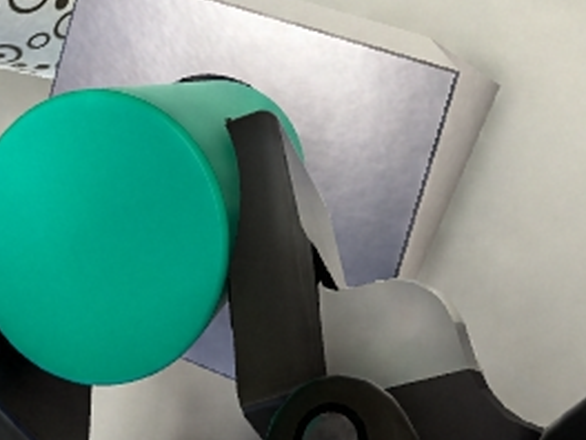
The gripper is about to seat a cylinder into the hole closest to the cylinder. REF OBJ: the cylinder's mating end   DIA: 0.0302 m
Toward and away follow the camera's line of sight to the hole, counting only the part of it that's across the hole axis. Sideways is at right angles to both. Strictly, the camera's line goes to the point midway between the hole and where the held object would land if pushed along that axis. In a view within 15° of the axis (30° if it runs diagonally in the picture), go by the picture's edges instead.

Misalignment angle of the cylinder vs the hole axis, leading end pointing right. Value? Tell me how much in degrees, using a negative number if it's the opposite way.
9
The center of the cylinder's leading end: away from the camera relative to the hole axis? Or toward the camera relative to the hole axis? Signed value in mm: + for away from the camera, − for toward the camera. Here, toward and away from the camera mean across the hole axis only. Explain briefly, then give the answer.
Leading end at (220, 166), hole at (210, 155)
Gap along the axis ≈ 18.9 mm
Pushed straight in, it lands at (234, 141)
Its miss has a component of 24.5 px toward the camera
Scale that way ≈ 4.87 px/mm
Offset = 24.5 / 4.87 = 5.0 mm
Answer: -5.0
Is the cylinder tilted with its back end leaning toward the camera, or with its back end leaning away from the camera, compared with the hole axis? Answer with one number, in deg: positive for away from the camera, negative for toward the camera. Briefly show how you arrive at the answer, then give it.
Leading end at (220, 166)
50 mm back along its center line: (119, 213)
If it were straight, that would be at (154, 280)
The difference has a component of 31.4 px toward the camera
At about 8.1 px/mm, that's 31.4 / 8.1 = 3.9 mm
Its back end leans asin(3.9 / 50) = 4° that way, so its leading end points away from the camera
Answer: -4
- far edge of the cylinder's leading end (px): (175, 238)
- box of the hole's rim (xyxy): [132, 74, 293, 236]
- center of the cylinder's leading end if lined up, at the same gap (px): (193, 181)
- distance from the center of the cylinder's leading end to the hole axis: 5.6 mm
